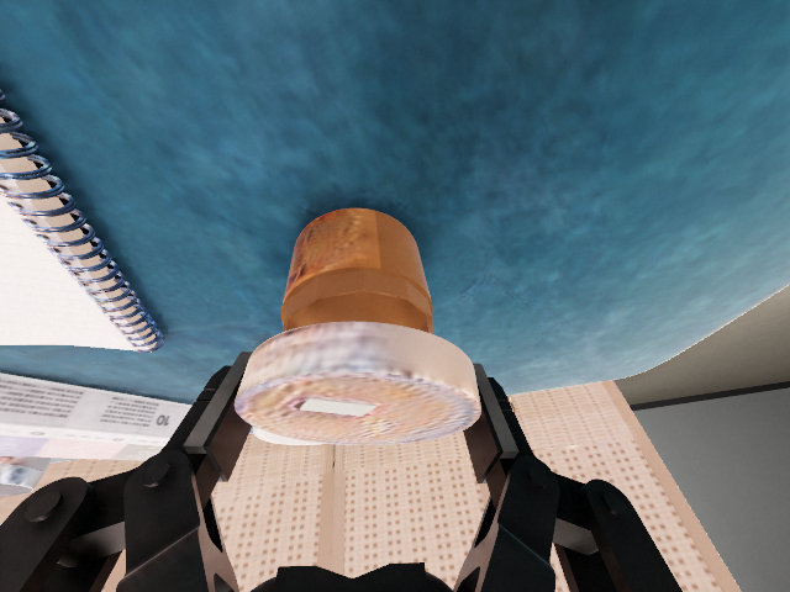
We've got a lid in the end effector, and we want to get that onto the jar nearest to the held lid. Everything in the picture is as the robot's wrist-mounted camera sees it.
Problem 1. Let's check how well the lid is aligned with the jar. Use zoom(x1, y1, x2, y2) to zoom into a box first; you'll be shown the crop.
zoom(170, 90, 550, 470)
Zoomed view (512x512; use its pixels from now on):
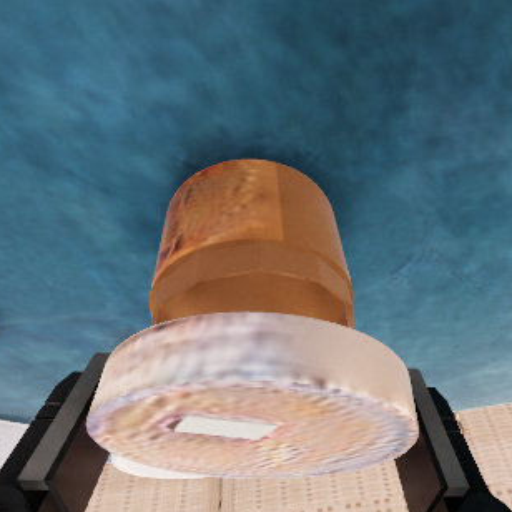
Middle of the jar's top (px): (256, 337)
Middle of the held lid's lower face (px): (262, 392)
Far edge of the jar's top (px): (258, 381)
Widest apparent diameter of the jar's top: 205 px
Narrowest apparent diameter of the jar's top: 112 px
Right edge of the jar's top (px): (355, 331)
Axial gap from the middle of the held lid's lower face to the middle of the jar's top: 28.8 mm
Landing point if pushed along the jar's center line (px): (259, 312)
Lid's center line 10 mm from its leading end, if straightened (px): (263, 427)
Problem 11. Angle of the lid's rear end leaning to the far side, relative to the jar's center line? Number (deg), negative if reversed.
1
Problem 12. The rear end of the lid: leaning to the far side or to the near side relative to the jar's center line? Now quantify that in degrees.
Far side, 1°
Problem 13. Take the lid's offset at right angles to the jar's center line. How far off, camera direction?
16.1 mm too close to the camera.
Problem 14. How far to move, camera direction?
16.1 mm away from the camera.
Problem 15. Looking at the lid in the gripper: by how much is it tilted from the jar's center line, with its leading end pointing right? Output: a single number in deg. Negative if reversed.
6
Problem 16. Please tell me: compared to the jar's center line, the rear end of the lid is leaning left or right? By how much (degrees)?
Left, 6°
